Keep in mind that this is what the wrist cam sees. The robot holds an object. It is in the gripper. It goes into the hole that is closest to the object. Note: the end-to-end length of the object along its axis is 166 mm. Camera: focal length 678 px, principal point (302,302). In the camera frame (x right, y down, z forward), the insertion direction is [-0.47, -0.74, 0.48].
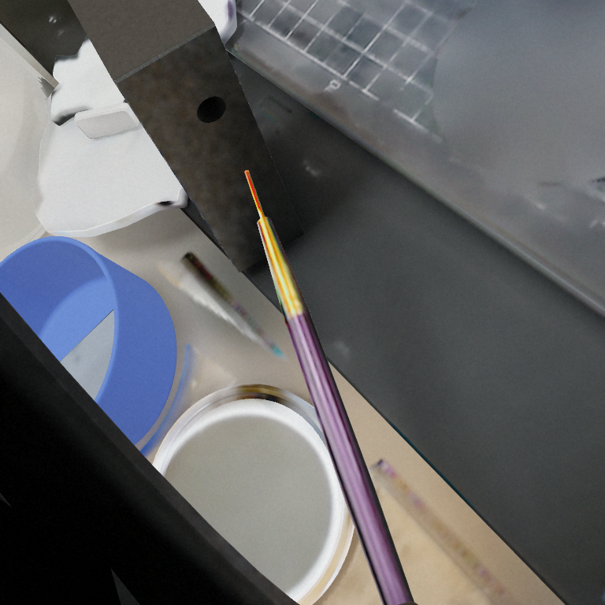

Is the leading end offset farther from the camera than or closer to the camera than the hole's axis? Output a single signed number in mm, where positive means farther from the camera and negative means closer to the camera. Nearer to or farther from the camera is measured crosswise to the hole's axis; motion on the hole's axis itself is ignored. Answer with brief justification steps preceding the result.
Leading end at (246,171), hole at (211,109)
Gap along the axis ≈ 13.8 mm
Pushed straight in, it lands at (221,133)
Its miss has a component of 25.3 px farther from the camera
Scale that way ≈ 3.19 px/mm
Offset = 25.3 / 3.19 = 7.9 mm
So: 7.9
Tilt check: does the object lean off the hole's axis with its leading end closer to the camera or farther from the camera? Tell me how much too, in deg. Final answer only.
closer, 8 deg
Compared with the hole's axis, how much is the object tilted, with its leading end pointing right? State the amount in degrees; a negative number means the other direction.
12
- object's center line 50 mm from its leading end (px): (318,374)
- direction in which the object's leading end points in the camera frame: [-0.32, -0.89, 0.34]
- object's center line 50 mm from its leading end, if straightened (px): (357,341)
